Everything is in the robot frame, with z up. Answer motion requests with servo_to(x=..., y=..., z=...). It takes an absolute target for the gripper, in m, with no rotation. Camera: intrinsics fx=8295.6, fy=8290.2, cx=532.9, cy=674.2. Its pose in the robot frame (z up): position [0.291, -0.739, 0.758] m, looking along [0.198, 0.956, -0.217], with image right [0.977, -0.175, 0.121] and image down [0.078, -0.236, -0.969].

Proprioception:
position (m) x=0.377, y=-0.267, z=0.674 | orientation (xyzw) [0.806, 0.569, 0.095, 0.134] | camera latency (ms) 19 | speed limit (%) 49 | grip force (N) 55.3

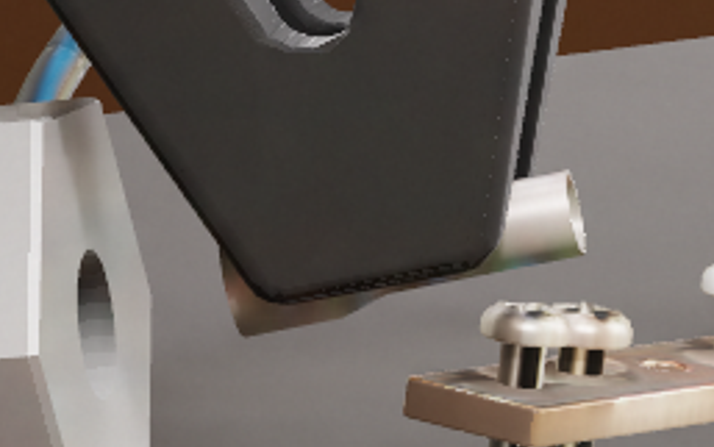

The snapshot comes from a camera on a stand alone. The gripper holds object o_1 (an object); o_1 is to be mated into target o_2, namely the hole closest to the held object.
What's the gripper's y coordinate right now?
-0.267
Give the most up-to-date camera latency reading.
19 ms
